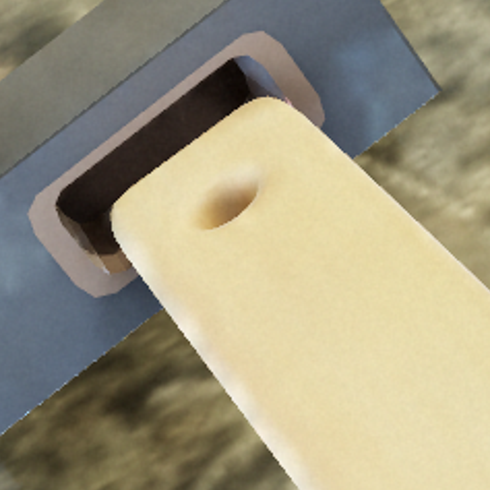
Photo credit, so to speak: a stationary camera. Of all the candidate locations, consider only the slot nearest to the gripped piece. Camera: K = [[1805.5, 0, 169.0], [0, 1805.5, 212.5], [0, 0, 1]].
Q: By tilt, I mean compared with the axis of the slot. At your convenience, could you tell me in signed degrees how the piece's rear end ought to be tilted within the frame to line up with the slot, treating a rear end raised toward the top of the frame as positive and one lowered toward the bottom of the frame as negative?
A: +8°

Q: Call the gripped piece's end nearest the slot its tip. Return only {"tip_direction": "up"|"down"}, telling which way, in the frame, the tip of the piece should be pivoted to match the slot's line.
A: {"tip_direction": "down"}

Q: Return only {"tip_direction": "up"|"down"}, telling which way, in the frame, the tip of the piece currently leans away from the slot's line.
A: {"tip_direction": "up"}

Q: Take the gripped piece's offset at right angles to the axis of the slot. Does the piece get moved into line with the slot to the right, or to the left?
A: left

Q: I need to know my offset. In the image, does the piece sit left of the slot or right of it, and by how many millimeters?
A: Right of it, 1.6 mm

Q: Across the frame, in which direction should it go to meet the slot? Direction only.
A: left

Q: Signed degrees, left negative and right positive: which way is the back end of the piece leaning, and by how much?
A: +5°

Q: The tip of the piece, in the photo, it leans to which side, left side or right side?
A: left
